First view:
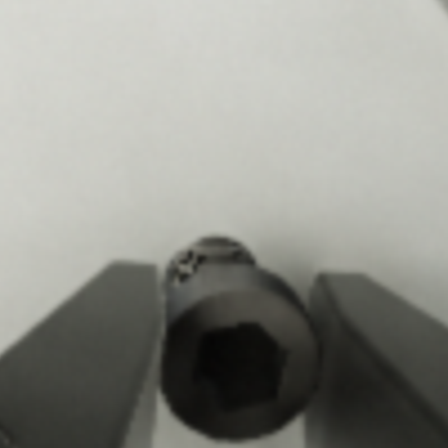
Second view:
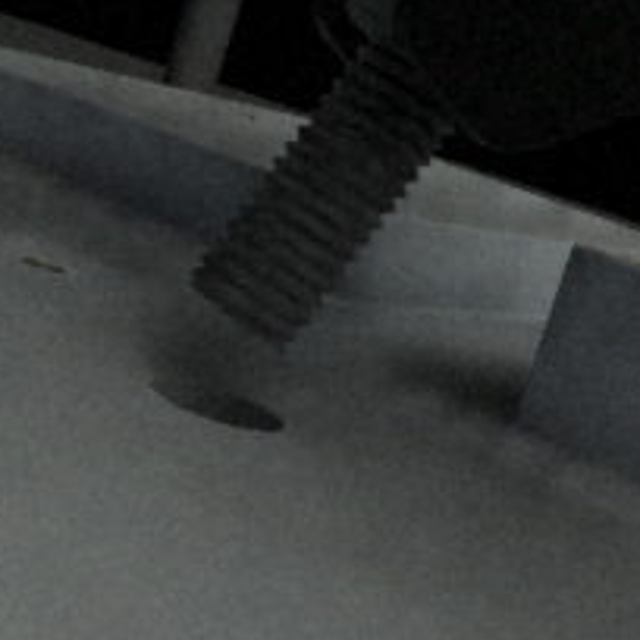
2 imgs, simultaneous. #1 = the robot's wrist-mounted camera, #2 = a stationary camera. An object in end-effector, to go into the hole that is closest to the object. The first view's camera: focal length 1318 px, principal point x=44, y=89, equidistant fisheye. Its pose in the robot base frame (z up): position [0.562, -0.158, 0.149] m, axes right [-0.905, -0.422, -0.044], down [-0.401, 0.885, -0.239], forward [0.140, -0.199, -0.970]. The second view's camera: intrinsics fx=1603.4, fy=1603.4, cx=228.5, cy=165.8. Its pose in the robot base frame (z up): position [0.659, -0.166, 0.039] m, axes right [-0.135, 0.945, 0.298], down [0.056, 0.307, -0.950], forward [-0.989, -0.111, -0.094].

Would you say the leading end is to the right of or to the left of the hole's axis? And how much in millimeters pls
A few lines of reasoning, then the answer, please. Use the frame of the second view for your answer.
Leading end at x=235, y=316, hole at x=216, y=402
Gap along the axis ≈ 5.7 mm
Pushed straight in, it lands at x=208, y=399
Its miss has a component of 8.3 px left
Scale that way ≈ 15.54 px/mm
Offset = 8.3 / 15.54 = 0.5 mm
Answer: left, 0.5 mm
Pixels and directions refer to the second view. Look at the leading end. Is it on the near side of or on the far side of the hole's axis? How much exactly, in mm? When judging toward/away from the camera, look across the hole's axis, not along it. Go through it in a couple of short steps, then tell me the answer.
Leading end at x=235, y=316, hole at x=216, y=402
Gap along the axis ≈ 5.7 mm
Pushed straight in, it lands at x=208, y=399
Its miss has a component of 0.0 px to the far side
Scale that way ≈ 3.66 px/mm
Offset = 0.0 / 3.66 = 0.0 mm
Answer: 0.0 mm
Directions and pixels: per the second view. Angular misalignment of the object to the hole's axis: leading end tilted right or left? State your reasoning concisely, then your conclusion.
Leading end at x=235, y=316
10 mm back along its center line: x=329, y=191
If it were straight, that would be at x=282, y=167
The difference has a component of 52.3 px right
At about 15.69 px/mm, that's 52.3 / 15.69 = 3.3 mm
Its top leans asin(3.3 / 10) = 19° that way, so its leading end points left
Answer: left
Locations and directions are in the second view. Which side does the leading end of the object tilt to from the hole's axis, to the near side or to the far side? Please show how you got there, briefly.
If it were straight, the object would be seen about 80° from end-on
It's seen about 86° from end-on
Its top leans 86 - 80 = 6° to the far side, so its leading end points to the near side
Answer: near side
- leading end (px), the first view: x=214, y=275
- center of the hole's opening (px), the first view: x=208, y=285
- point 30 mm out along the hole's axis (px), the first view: x=237, y=250
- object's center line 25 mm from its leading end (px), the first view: x=236, y=355
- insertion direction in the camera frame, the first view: [0.04, 0.24, 0.97]
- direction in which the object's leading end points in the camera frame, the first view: [0.05, -0.12, 0.99]
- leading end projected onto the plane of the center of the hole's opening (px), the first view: x=210, y=280
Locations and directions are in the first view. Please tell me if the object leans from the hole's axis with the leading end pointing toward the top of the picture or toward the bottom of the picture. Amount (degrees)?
up, 21°
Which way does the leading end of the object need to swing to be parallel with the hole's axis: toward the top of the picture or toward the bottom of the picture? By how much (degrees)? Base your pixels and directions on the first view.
down, 21°
